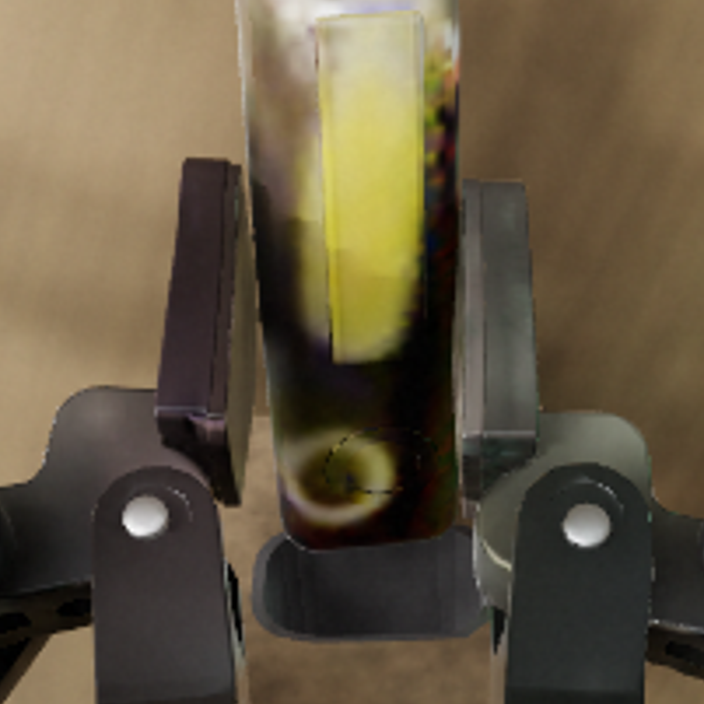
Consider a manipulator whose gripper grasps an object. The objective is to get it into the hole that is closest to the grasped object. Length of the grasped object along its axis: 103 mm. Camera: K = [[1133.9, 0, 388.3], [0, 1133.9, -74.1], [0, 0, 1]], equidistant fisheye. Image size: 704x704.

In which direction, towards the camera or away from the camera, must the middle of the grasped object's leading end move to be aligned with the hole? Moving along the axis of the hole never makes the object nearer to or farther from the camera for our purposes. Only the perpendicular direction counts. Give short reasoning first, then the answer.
Leading end at [369, 526], hole at [374, 581]
Gap along the axis ≈ 2.3 mm
Pushed straight in, it lands at [369, 536]
Its miss has a component of 44.6 px away from the camera
Scale that way ≈ 4.83 px/mm
Offset = 44.6 / 4.83 = 9.2 mm
=> towards
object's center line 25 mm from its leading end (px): [362, 393]
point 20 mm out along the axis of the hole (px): [368, 480]
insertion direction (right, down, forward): [0.03, 0.97, 0.25]
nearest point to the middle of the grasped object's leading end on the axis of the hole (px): [374, 570]
